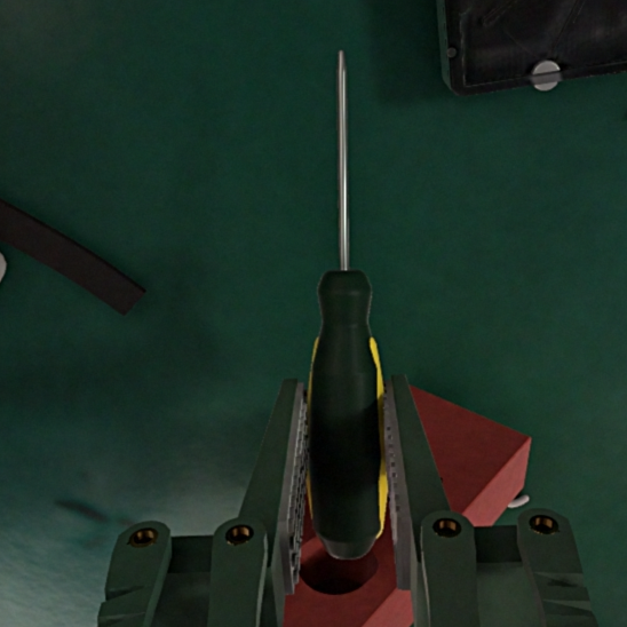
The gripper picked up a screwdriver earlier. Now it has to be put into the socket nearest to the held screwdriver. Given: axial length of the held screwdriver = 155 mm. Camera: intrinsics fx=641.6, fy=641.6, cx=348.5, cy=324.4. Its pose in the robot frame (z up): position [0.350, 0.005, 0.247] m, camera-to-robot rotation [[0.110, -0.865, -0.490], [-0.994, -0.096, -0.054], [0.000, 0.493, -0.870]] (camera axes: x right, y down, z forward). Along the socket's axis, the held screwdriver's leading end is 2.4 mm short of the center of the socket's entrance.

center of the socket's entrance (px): [336, 561]
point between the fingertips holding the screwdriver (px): [345, 413]
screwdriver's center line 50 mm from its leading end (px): [346, 406]
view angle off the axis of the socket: 40°
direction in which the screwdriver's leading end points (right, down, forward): [0.01, 0.98, 0.19]
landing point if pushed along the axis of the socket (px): [348, 557]

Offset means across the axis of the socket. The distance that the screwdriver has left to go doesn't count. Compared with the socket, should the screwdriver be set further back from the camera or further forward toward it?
Further forward

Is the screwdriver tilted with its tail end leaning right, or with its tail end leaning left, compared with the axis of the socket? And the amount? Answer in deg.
right, 1°

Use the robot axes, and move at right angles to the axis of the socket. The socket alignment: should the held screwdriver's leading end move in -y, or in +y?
+y

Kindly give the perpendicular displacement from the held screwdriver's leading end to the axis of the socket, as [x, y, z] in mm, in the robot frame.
[-0.5, 3.9, 1.8]

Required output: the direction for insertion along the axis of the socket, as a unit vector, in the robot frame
[-0.99, -0.12, 0.00]

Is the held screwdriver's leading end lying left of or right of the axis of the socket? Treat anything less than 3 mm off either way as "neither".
right

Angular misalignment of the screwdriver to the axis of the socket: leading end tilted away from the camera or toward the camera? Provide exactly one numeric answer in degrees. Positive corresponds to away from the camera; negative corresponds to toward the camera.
-19

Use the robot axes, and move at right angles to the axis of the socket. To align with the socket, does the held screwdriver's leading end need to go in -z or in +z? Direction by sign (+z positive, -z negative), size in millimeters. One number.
1.8
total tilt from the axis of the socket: 19°
